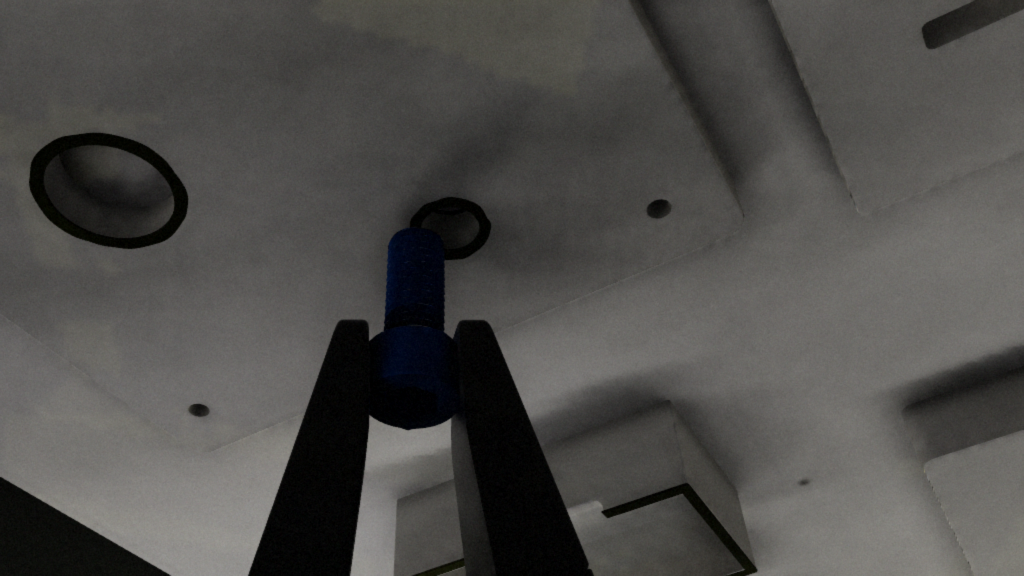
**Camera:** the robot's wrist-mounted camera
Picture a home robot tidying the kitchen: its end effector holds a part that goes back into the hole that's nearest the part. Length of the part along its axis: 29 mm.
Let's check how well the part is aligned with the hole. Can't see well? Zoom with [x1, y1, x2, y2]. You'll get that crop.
[240, 190, 520, 470]
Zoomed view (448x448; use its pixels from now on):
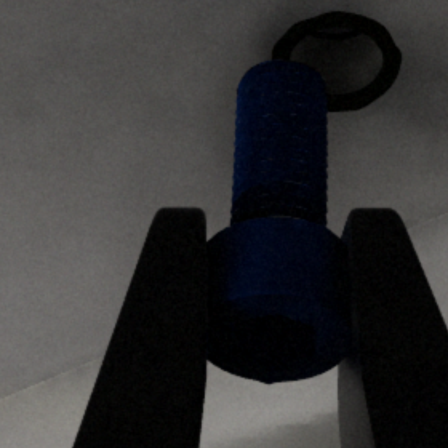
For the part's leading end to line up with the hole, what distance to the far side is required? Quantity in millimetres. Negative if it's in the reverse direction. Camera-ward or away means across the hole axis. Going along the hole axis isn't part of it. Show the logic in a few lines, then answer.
Leading end at [282, 85], hole at [336, 63]
Gap along the axis ≈ 4.5 mm
Pushed straight in, it lands at [283, 53]
Its miss has a component of 8.8 px to the near side
Scale that way ≈ 7.92 px/mm
Offset = 8.8 / 7.92 = 1.1 mm
Answer: +1.1
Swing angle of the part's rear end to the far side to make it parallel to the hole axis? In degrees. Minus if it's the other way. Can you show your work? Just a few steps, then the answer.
If it were straight, the part would be seen about 43° from end-on
It's seen about 46° from end-on
Its rear end leans 46 - 43 = 3° to the far side, so its leading end points to the near side
Answer: -3
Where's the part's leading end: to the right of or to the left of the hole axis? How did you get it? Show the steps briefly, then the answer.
Leading end at [282, 85], hole at [336, 63]
Gap along the axis ≈ 4.5 mm
Pushed straight in, it lands at [283, 53]
Its miss has a component of 52.6 px left
Scale that way ≈ 10.59 px/mm
Offset = 52.6 / 10.59 = 5.0 mm
Answer: left
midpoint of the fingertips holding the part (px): [260, 224]
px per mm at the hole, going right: 10.5
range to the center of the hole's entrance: 15.0 cm
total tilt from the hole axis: 4°
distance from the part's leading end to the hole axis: 5.1 mm
